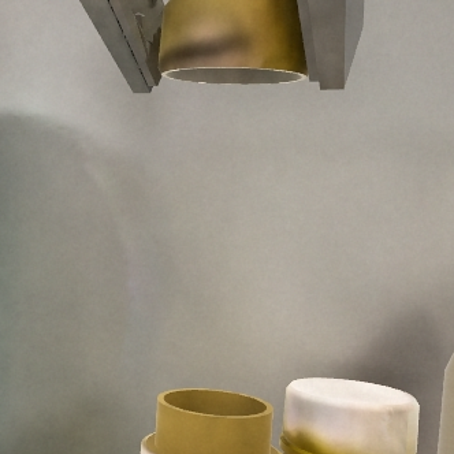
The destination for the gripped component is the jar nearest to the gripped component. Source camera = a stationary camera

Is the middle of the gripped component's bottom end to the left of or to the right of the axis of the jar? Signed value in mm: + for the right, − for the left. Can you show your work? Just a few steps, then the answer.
Lower end at (232, 76), jar at (214, 401)
Gap along the axis ≈ 71.9 mm
Pushed straight on, it lands at (211, 407)
Its miss has a component of 2.1 px to the left
Scale that way ≈ 4.52 px/mm
Offset = 2.1 / 4.52 = 0.5 mm
Final answer: -0.5
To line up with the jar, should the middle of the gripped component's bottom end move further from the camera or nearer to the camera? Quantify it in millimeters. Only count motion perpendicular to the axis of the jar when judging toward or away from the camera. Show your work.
Lower end at (232, 76), jar at (214, 401)
Gap along the axis ≈ 71.9 mm
Pushed straight on, it lands at (211, 407)
Its miss has a component of 6.0 px nearer to the camera
Scale that way ≈ 1.07 px/mm
Offset = 6.0 / 1.07 = 5.6 mm
Final answer: further, 5.6 mm
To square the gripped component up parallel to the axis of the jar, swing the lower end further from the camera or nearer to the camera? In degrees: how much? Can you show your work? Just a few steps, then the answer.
Lower end at (232, 76)
10 mm back along its center line: (237, 26)
If it were straight, that would be at (235, 28)
The difference has a component of 3.3 px nearer to the camera
At about 1.85 px/mm, that's 3.3 / 1.85 = 1.8 mm
Its tail end leans asin(1.8 / 10) = 10° that way, so its lower end points further from the camera
Final answer: nearer, 10°
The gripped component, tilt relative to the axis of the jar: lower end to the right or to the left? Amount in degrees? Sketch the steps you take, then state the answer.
Lower end at (232, 76)
10 mm back along its center line: (237, 26)
If it were straight, that would be at (235, 28)
The difference has a component of 2.0 px to the right
At about 4.89 px/mm, that's 2.0 / 4.89 = 0.4 mm
Its tail end leans asin(0.4 / 10) = 2° that way, so its lower end points to the left
Final answer: left, 2°
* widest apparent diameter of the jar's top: 117 px
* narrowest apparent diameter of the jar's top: 27 px
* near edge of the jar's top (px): (213, 416)
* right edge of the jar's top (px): (273, 407)
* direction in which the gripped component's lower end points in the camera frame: [-0.04, 0.97, 0.25]
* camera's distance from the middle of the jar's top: 14.0 cm
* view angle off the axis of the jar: 76°
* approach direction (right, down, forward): [-0.05, 1.00, 0.07]
